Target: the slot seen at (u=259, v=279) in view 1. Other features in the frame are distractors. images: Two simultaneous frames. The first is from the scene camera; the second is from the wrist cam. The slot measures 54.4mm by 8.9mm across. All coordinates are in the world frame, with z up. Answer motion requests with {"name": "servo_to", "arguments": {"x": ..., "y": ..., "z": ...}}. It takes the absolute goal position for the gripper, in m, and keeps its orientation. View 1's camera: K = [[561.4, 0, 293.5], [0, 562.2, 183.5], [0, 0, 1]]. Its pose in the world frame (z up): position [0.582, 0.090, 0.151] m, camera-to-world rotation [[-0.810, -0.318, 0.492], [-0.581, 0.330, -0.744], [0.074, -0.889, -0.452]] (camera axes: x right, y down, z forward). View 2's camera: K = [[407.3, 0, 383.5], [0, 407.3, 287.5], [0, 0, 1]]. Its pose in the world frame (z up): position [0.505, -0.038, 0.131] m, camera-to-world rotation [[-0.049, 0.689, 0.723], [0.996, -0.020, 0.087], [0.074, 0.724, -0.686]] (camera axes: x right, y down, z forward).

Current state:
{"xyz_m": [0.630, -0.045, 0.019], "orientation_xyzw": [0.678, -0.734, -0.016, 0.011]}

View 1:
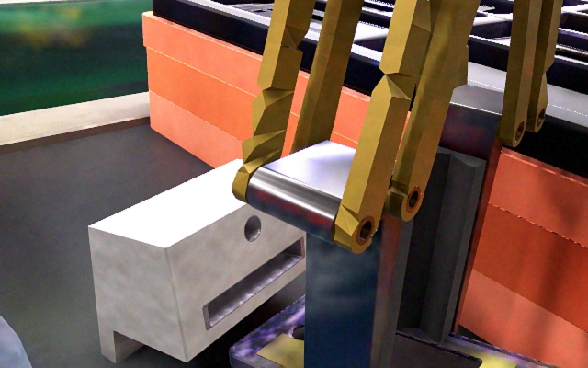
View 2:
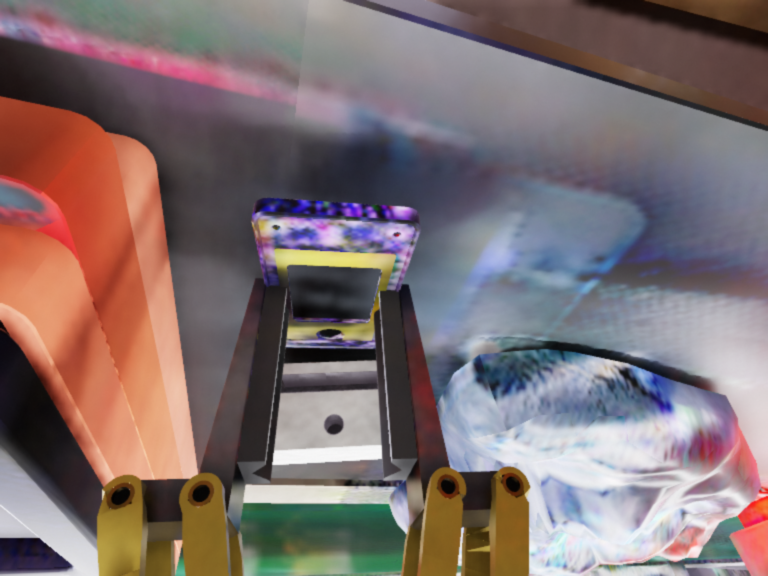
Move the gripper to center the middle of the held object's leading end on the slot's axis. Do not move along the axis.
{"name": "servo_to", "arguments": {"x": 0.634, "y": -0.043, "z": 0.039}}
